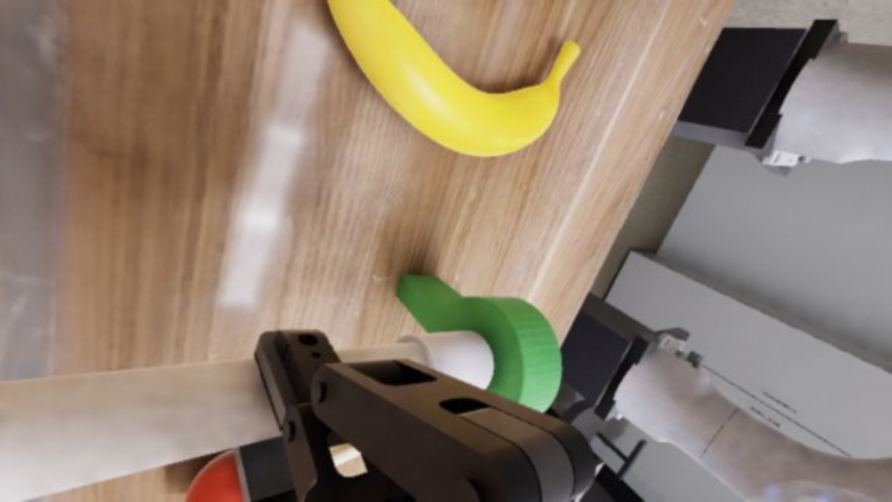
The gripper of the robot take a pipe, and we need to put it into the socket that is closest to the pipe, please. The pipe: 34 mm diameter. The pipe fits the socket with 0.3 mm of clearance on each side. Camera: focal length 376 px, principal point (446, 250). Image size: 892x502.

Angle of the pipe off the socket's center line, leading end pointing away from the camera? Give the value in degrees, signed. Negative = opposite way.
5.7
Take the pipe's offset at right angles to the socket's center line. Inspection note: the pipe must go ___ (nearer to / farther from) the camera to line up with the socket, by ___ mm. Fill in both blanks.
Farther from, 4.6 mm
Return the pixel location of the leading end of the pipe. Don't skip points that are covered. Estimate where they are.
(469, 361)
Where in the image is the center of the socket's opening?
(471, 362)
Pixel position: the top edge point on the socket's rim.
(466, 331)
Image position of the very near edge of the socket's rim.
(493, 358)
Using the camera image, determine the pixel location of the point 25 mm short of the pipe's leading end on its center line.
(437, 367)
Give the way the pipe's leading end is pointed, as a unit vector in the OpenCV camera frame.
[0.68, 0.10, 0.72]
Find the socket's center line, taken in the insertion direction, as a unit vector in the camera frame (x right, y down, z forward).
[0.75, 0.08, 0.65]
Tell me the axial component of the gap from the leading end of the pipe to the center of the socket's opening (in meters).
0.0058
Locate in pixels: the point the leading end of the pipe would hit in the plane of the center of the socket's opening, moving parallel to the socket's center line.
(476, 360)
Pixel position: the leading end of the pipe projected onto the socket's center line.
(463, 363)
